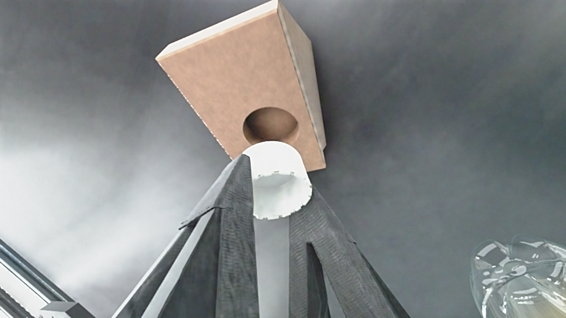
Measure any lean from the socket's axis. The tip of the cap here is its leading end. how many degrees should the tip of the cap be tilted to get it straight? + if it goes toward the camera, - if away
+4°

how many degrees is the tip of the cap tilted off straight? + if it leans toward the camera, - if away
-4°

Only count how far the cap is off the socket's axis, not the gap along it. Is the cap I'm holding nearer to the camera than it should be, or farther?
It's nearer than it should be.

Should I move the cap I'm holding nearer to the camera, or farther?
I should move it farther.

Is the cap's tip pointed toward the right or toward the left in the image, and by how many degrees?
Toward the left, 10°
